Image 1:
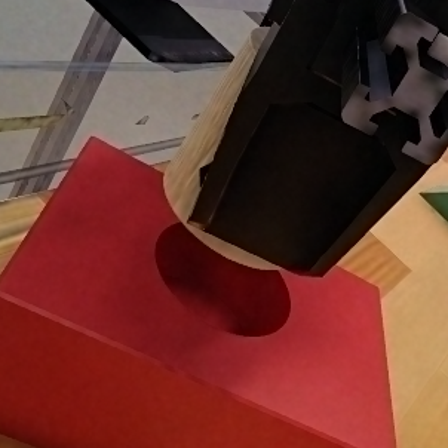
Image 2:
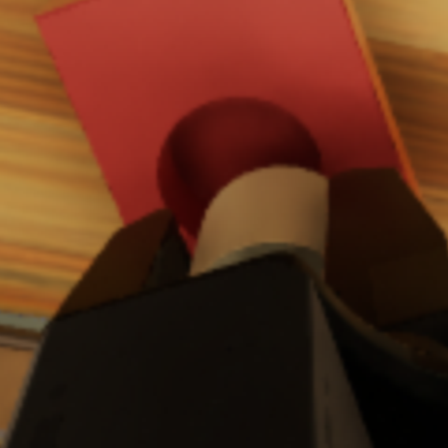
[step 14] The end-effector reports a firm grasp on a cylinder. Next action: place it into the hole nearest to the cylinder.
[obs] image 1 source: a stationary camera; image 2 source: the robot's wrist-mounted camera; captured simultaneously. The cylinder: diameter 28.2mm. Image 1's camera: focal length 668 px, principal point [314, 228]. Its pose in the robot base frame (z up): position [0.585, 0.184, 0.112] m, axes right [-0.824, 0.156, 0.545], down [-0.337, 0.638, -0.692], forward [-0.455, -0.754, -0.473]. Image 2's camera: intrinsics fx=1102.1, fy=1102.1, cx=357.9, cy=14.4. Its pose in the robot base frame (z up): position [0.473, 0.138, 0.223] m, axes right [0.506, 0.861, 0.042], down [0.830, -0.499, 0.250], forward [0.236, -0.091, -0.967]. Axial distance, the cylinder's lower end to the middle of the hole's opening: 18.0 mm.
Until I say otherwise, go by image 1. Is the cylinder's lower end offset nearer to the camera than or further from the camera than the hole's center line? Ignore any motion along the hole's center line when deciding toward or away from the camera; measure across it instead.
Nearer

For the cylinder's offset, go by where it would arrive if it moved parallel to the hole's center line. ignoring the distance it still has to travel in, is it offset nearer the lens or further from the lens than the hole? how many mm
nearer the lens, 8 mm
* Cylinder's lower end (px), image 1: [234, 212]
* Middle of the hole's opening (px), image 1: [225, 275]
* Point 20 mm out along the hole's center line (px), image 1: [277, 205]
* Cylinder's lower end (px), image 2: [282, 241]
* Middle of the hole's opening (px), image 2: [240, 175]
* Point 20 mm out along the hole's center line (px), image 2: [233, 221]
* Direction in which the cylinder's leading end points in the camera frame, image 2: [-0.03, -0.24, 0.97]
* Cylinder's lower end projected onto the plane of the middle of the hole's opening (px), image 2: [284, 198]
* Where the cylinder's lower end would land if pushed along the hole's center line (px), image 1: [188, 278]

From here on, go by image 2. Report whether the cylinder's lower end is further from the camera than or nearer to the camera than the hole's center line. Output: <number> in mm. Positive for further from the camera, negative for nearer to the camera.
+4

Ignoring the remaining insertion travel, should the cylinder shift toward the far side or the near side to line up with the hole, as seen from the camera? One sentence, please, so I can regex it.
It should shift toward the near side.
